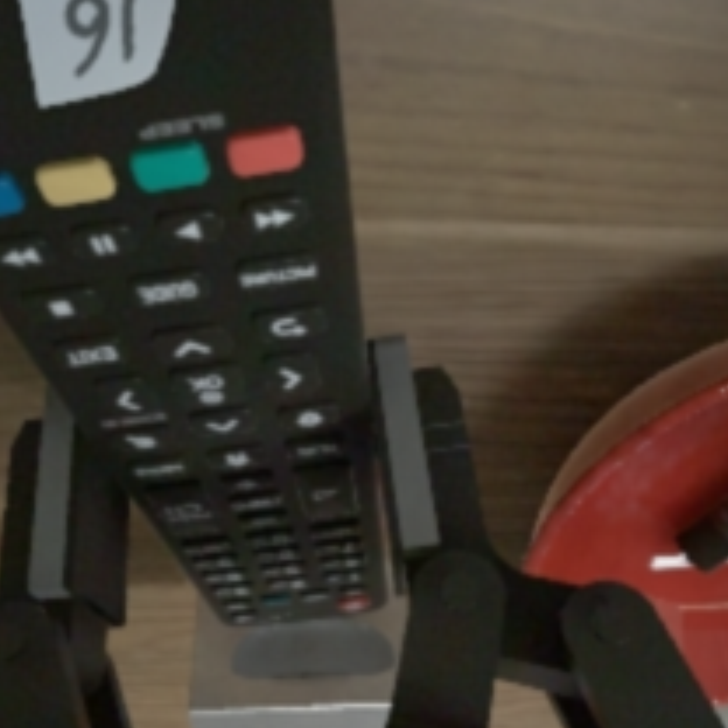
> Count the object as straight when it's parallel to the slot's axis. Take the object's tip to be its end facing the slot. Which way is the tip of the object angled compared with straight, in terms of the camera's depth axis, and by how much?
Away from the camera, 16°
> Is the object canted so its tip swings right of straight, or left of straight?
Right
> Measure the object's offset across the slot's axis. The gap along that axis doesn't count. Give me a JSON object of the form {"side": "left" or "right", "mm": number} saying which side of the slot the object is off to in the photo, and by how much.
{"side": "left", "mm": 1.9}
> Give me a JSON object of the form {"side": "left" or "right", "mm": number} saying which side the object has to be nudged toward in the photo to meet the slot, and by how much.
{"side": "right", "mm": 1.9}
